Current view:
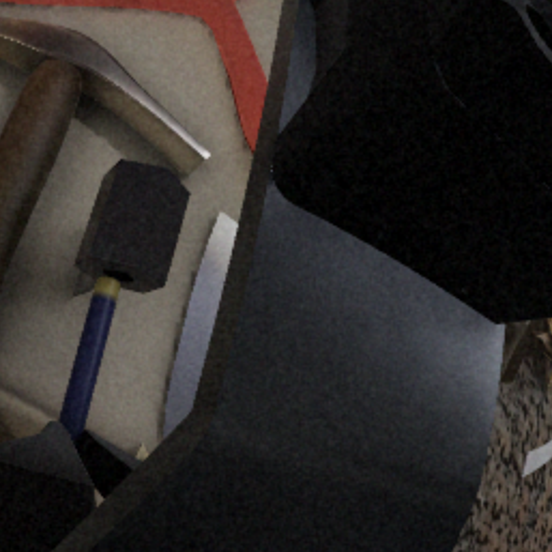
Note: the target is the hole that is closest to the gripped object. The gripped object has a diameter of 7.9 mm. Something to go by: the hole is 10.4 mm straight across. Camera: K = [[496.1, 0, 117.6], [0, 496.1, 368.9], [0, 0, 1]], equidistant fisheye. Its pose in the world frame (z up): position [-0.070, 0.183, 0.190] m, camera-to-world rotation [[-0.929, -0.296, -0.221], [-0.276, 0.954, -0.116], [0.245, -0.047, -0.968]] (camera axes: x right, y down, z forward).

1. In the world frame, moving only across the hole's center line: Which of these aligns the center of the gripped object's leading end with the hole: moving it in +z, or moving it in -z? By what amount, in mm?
2.2 mm -z
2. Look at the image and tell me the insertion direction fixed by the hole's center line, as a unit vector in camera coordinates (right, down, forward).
[0.28, -0.95, 0.12]
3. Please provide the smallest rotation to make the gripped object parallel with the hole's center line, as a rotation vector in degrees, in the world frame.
[-8, 0, 0]
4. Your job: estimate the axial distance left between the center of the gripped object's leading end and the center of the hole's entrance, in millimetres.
3.2
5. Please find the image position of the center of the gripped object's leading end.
[109, 280]
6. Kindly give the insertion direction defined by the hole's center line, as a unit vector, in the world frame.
[0.00, -1.00, 0.00]
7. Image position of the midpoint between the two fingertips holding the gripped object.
[64, 444]
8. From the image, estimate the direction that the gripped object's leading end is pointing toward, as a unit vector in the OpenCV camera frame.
[0.23, -0.94, 0.25]
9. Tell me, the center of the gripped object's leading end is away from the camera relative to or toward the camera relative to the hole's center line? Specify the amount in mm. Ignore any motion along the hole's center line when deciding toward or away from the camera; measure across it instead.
Unclear from this view: somewhere between 8.0 mm toward and 2.0 mm away. A closer look or another angle would help.
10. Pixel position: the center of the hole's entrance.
[118, 276]
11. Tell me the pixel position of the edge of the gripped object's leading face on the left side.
[97, 277]
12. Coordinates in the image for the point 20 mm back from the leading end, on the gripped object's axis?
[93, 339]
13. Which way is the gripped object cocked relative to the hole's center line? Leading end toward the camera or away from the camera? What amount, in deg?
8° away
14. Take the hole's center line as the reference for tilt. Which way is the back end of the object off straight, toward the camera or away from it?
Toward the camera, by 8°.
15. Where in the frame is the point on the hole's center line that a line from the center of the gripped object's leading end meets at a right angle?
[115, 285]
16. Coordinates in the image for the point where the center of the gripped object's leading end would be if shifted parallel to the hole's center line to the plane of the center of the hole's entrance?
[112, 271]
